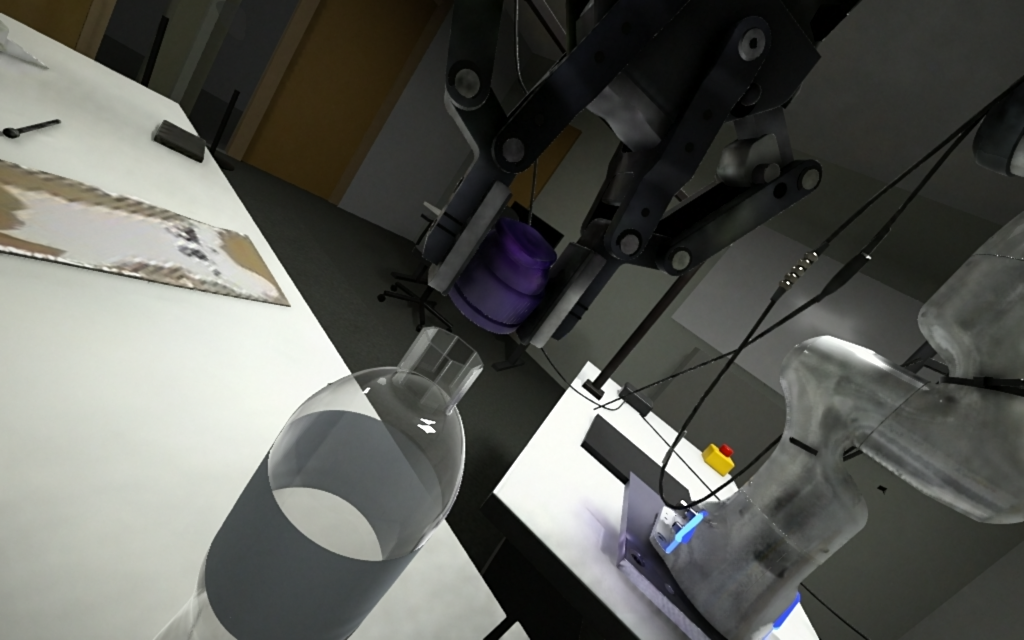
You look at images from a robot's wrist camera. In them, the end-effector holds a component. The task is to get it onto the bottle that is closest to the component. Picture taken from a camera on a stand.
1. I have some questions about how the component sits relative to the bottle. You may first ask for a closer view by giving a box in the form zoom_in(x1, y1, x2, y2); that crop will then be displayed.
zoom_in(350, 210, 590, 450)
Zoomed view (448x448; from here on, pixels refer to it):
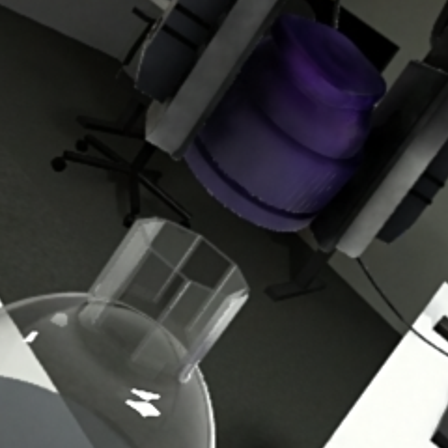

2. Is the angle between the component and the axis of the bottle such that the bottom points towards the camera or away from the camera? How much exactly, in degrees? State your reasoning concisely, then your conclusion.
If it were straight, the component would be seen about 78° from end-on
It's seen about 60° from end-on
Its upper end leans 78 - 60 = 18° towards the camera, so its bottom points away from the camera
So: 18° away

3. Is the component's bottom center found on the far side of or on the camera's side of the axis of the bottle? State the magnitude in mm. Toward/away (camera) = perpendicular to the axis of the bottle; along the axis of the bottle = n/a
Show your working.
Bottom at [248, 166], bottle at [194, 255]
Gap along the axis ≈ 21.5 mm
Pushed straight on, it lands at [186, 253]
Its miss has a component of 2.3 px towards the camera
Scale that way ≈ 1.74 px/mm
Offset = 2.3 / 1.74 = 1.3 mm
So: 1.3 mm to the camera's side

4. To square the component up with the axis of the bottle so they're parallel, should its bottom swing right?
yes
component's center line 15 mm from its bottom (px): [294, 111]
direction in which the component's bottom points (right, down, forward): [-0.60, 0.64, 0.49]
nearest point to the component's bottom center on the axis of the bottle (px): [255, 170]
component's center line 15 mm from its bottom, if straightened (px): [293, 102]
